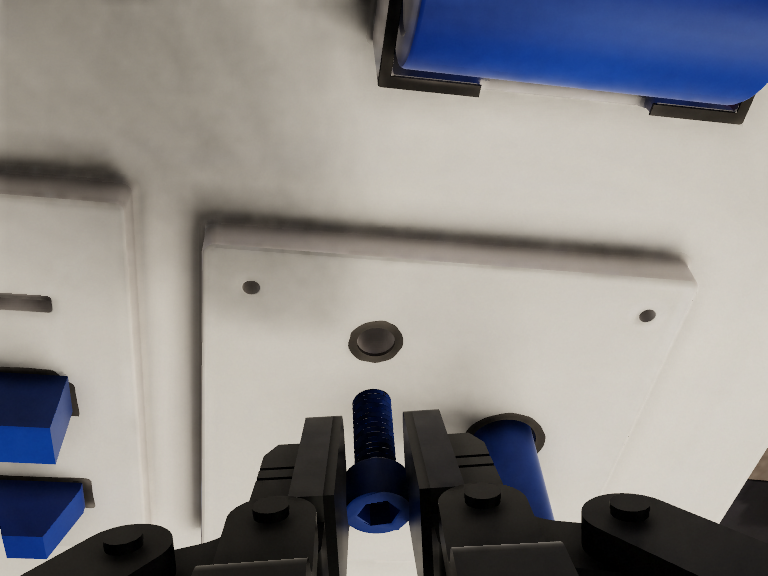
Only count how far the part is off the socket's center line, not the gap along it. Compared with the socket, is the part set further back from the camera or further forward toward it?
Further forward

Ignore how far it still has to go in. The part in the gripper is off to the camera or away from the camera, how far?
To the camera, 1.6 mm.

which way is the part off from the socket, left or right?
left

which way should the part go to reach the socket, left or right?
right
